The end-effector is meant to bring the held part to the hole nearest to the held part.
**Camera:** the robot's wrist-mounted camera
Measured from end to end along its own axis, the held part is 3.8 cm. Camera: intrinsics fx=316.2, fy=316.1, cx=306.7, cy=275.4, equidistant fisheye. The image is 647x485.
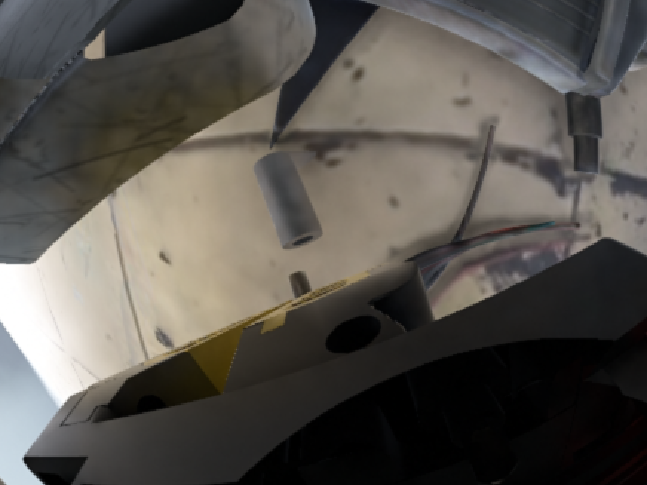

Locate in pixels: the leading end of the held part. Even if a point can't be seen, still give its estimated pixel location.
[296, 275]
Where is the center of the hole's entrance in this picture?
[303, 240]
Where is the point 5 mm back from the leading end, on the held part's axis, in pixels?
[301, 288]
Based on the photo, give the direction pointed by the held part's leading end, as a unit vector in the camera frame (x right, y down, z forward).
[-0.31, -0.90, 0.30]
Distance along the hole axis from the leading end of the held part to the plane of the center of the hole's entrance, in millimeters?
10.9 mm
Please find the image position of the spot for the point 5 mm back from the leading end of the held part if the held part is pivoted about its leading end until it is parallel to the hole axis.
[301, 288]
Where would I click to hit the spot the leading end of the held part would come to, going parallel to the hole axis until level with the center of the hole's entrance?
[286, 247]
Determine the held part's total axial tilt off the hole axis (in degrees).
10°
